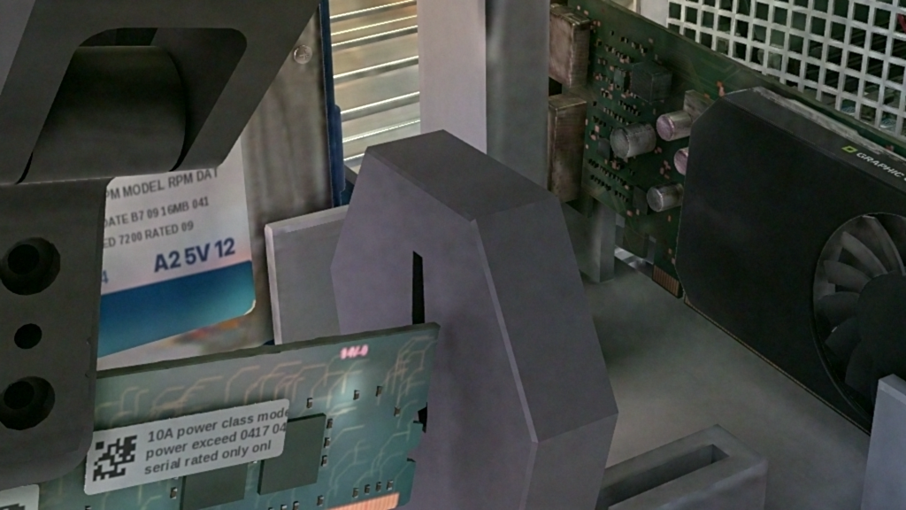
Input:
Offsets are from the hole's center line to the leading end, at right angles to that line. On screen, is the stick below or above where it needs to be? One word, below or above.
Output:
below

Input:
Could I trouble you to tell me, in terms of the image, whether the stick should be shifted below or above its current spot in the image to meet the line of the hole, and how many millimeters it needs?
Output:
Above, 10.5 mm

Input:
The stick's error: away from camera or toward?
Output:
Toward the camera.

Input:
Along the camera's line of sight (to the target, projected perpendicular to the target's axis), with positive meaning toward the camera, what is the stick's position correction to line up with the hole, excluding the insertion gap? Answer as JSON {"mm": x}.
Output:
{"mm": -2.8}

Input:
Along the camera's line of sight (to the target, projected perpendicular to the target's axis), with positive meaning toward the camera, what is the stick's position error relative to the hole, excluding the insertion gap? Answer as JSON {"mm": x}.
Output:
{"mm": 2.8}

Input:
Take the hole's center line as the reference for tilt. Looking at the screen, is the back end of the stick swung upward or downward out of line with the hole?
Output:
upward

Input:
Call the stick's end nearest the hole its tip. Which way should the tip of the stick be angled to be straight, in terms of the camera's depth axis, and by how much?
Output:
Toward the camera, 12°

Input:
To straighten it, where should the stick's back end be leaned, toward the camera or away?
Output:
It should be leaned away from the camera.

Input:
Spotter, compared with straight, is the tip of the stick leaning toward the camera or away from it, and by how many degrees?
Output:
Away from the camera, 12°
